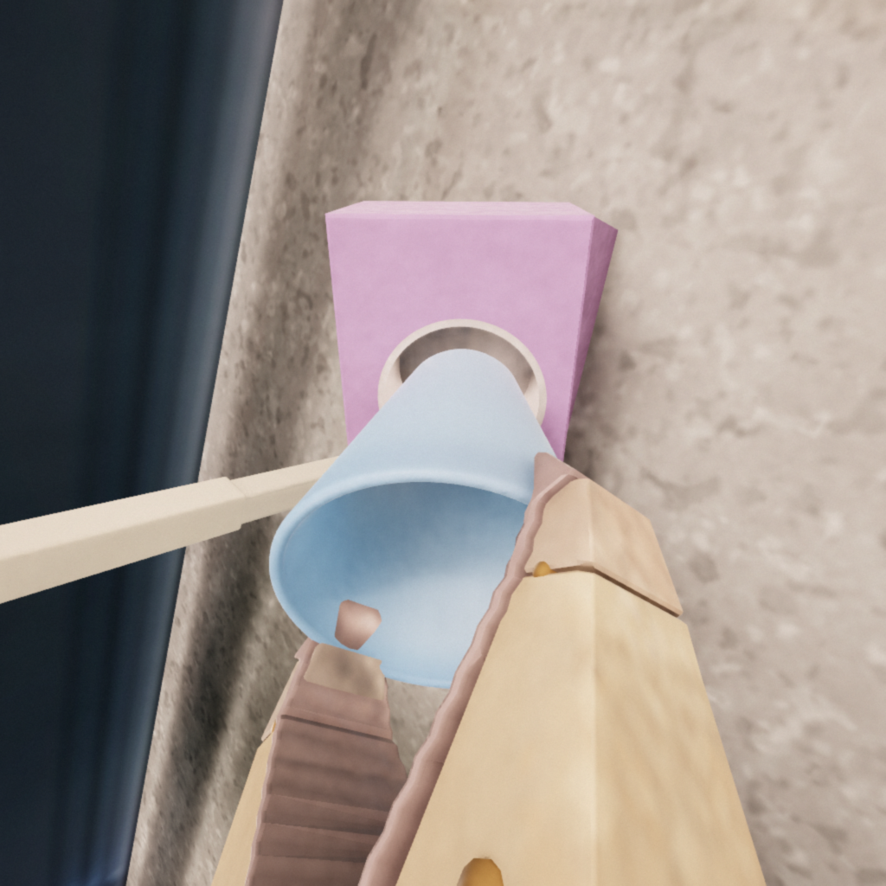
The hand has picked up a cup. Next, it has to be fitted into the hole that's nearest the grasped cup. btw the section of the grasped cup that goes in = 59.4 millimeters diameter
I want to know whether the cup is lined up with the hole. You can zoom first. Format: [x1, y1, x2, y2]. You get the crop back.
[200, 170, 680, 650]
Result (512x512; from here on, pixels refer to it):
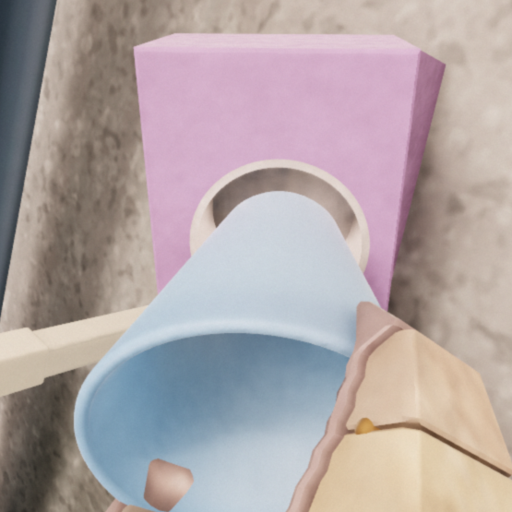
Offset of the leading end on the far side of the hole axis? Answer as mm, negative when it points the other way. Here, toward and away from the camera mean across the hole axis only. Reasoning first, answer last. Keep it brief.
Leading end at (280, 241), hole at (278, 248)
Gap along the axis ≈ 5.1 mm
Pushed straight in, it lands at (281, 236)
Its miss has a component of 12.6 px closer to the camera
Scale that way ≈ 2.5 px/mm
Offset = 12.6 / 2.5 = 5.0 mm
Final answer: -5.0
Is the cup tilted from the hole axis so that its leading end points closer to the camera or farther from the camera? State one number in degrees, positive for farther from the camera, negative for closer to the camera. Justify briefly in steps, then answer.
If it were straight, the cup would be seen about 23° from end-on
It's seen about 33° from end-on
Its rear end leans 33 - 23 = 10° farther from the camera, so its leading end points closer to the camera
Final answer: -10
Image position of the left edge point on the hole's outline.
(197, 239)
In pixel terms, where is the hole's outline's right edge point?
(360, 257)
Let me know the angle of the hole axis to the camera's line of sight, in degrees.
24
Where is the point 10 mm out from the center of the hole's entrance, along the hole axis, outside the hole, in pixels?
(277, 259)
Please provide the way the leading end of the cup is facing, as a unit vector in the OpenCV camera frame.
[0.10, -0.61, 0.78]
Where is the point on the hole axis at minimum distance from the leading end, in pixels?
(277, 254)
